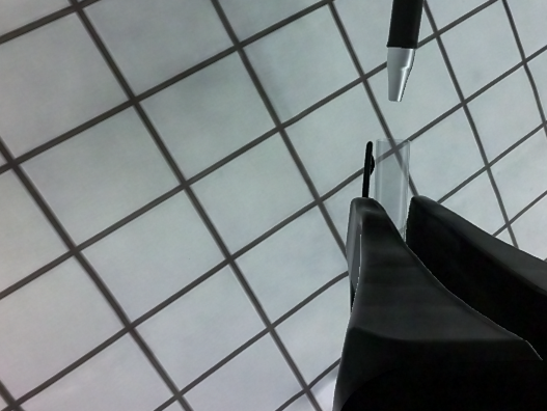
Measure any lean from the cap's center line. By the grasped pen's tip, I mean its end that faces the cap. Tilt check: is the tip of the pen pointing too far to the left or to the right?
left
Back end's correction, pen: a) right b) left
b
